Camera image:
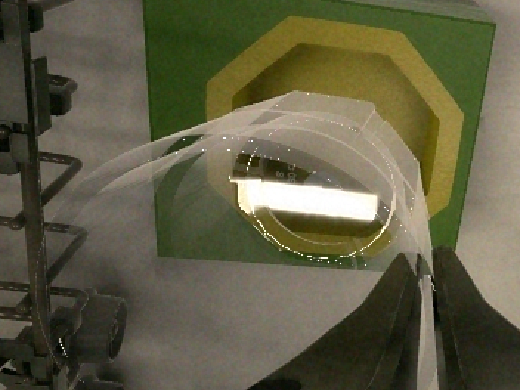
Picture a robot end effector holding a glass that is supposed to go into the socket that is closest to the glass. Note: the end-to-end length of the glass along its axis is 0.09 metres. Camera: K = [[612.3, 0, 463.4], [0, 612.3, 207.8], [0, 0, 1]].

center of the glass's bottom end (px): (326, 183)
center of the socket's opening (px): (336, 148)
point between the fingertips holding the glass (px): (424, 240)
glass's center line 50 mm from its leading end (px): (289, 246)
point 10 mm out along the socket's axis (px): (334, 159)
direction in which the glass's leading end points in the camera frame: [-0.01, -0.38, 0.93]
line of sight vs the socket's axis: 21°
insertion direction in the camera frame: [-0.13, -0.45, 0.89]
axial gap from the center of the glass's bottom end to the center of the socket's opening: 5.8 mm
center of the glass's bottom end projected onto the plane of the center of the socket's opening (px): (327, 176)

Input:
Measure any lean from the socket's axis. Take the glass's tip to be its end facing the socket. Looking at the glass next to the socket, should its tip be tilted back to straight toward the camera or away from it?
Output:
Its tip should be tilted back toward the camera.

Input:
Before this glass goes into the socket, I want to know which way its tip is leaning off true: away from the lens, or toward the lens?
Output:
Away from the lens

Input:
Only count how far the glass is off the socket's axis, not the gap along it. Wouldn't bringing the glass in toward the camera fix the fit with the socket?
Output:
Yes

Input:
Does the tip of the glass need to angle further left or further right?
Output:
Further left

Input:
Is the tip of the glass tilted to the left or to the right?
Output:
The tip is tilted to the right.
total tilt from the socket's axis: 8°
